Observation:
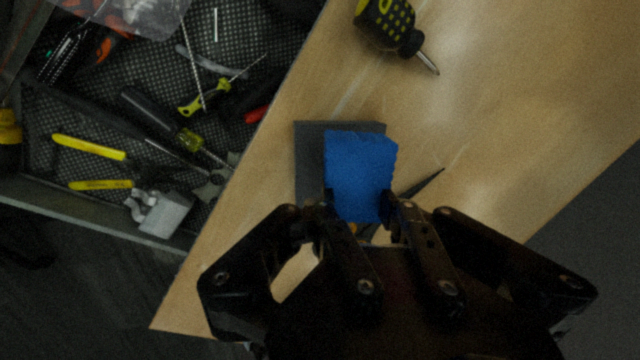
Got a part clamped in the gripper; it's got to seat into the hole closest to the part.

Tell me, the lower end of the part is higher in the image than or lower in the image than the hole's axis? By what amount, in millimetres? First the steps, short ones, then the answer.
Leading end at (351, 169), hole at (346, 172)
Gap along the axis ≈ 29.3 mm
Pushed straight in, it lands at (341, 158)
Its miss has a component of 14.6 px up in the image
Scale that way ≈ 0.98 px/mm
Offset = 14.6 / 0.98 = 14.9 mm
So: higher, 14.9 mm
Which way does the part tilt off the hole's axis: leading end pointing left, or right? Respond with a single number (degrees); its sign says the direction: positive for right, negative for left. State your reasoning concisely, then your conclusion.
Leading end at (351, 169)
20 mm back along its center line: (355, 179)
If it were straight, that would be at (360, 178)
The difference has a component of 4.6 px left
At about 1.32 px/mm, that's 4.6 / 1.32 = 3.5 mm
Its tail end leans asin(3.5 / 20) = 10° that way, so its leading end points right
So: 10
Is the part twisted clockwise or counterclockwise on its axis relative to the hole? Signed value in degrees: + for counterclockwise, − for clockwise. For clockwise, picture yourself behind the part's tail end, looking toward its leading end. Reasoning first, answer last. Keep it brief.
Across its leading end, its midline runs from (322, 168) to (379, 169)
Matched to the hole, that would run from (322, 168) to (379, 169)
So it's rolled about 0°
So: 0
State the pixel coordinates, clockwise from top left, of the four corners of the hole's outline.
(322, 138), (375, 138), (367, 200), (320, 204)
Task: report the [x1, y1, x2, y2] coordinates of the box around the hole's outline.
[320, 138, 375, 204]
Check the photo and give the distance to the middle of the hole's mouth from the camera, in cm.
19.9 cm
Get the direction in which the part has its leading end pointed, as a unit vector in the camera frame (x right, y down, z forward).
[-0.01, -0.41, 0.91]
